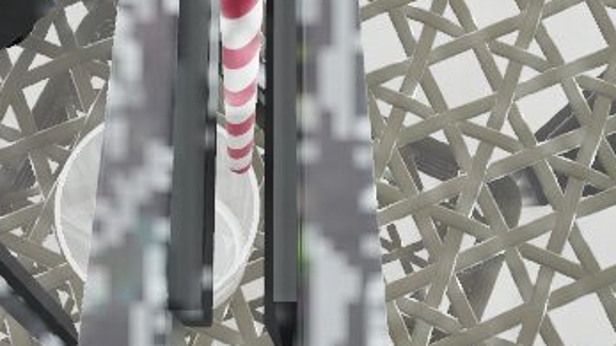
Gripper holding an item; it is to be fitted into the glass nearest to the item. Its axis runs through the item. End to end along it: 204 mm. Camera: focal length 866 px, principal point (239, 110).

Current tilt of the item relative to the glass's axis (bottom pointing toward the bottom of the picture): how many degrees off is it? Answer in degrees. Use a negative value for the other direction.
1

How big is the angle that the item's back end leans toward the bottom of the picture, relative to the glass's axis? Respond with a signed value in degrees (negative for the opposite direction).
-1

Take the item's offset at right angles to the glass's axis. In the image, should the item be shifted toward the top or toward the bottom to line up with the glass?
Toward the bottom

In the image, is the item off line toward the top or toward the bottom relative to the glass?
Toward the top
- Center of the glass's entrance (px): (157, 204)
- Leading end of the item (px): (239, 162)
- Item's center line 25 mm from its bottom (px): (240, 140)
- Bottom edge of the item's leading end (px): (239, 173)
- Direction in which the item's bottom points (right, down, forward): [0.00, 0.28, 0.96]

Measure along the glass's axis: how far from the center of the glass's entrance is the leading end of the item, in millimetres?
Unclear when looking along the axis: probably 0 to 24 mm. A look from the side would help.
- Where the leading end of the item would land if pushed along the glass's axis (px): (239, 167)
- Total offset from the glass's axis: 25.5 mm
